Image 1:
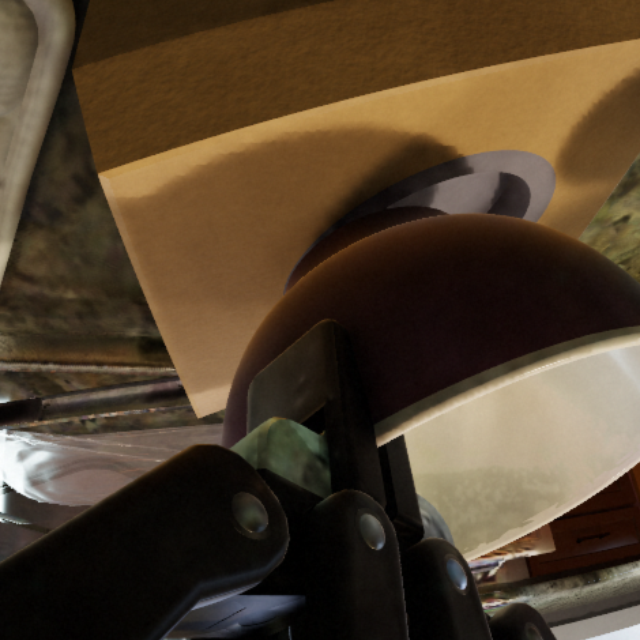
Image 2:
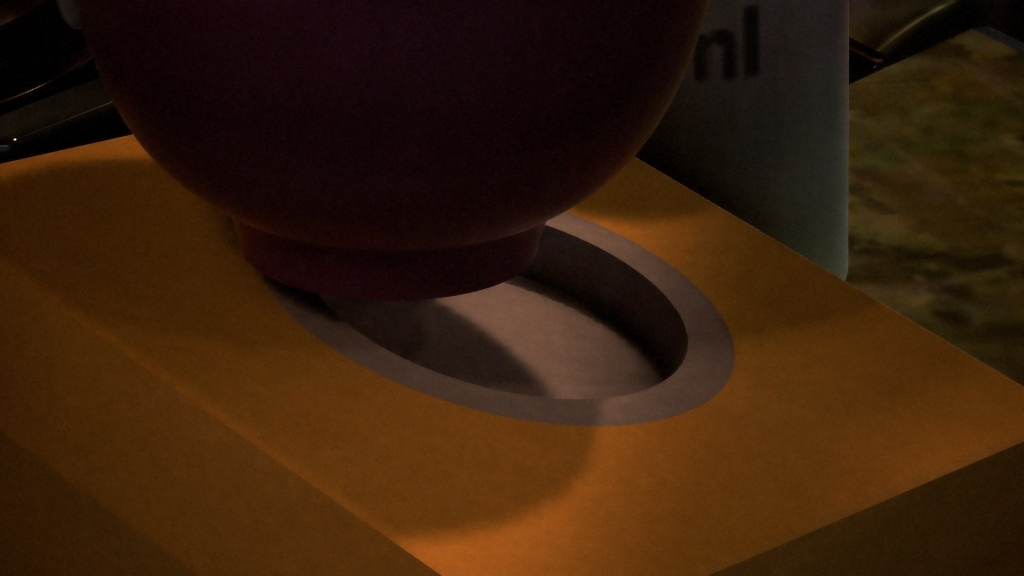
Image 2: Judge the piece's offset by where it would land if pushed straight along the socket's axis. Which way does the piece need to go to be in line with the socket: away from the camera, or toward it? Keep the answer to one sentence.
It needs to go away from the camera.

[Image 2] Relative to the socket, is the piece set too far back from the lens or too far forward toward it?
Too far forward toward the lens, 10 mm.

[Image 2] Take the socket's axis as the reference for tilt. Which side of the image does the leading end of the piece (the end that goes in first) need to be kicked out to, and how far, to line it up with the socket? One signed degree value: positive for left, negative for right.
13°

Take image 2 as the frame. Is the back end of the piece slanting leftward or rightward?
It slants leftward.

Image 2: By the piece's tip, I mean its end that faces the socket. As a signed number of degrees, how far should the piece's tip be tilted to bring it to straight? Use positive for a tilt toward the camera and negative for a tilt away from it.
-4°

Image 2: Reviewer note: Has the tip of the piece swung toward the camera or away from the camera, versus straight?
The tip has swung 4° toward the camera.

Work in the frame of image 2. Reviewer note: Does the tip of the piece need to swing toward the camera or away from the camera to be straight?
The tip needs to swing 4° away from the camera.

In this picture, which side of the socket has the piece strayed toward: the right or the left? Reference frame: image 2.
It has strayed toward the left.

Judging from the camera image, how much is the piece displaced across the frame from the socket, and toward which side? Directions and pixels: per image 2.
21 mm toward the left
